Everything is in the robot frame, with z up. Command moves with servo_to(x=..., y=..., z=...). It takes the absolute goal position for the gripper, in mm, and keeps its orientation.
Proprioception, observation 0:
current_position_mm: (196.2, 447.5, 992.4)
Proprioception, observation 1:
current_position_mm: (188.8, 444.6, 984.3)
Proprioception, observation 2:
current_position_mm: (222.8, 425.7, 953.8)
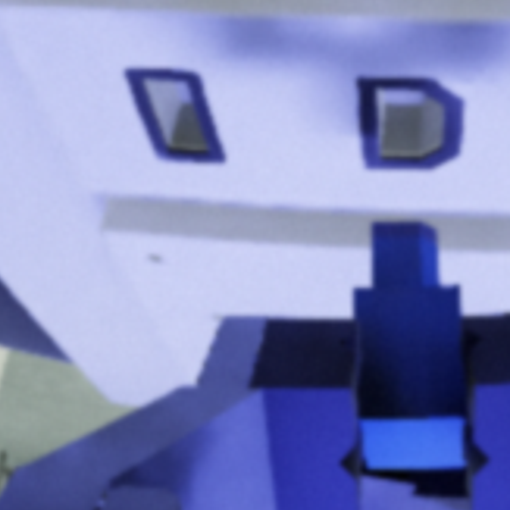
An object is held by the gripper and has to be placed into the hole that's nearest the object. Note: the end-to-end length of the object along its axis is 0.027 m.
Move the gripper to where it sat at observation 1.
servo_to(x=188.8, y=444.6, z=984.3)
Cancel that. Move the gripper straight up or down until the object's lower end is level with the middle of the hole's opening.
servo_to(x=222.8, y=425.7, z=929.6)
